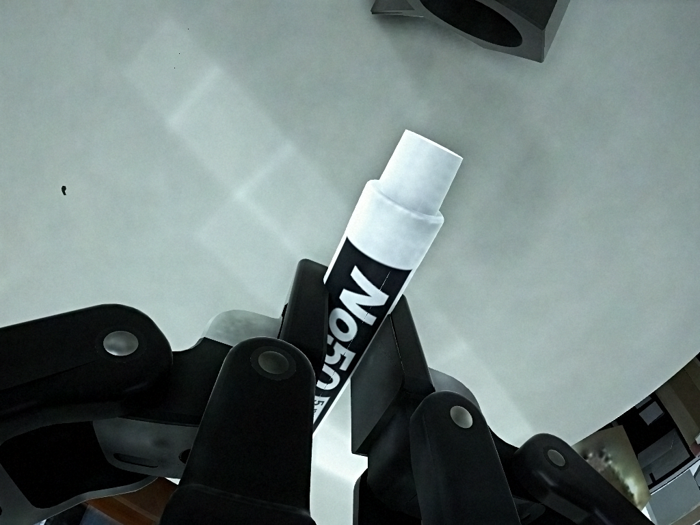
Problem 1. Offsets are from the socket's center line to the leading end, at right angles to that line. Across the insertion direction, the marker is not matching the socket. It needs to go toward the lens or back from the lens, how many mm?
Back from the lens, 3.6 mm.
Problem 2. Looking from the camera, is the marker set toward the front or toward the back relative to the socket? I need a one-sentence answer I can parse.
It is set toward the front.
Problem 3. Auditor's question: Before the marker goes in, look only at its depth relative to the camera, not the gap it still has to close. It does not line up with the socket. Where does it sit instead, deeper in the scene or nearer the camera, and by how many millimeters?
Nearer the camera, 3.6 mm
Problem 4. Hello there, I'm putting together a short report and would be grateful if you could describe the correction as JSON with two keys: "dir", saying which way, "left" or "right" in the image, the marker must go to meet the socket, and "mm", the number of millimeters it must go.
{"dir": "left", "mm": 4.1}
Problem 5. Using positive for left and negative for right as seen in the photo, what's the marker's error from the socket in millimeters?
-4.1 mm
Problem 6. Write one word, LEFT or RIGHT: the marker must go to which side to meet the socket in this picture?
LEFT
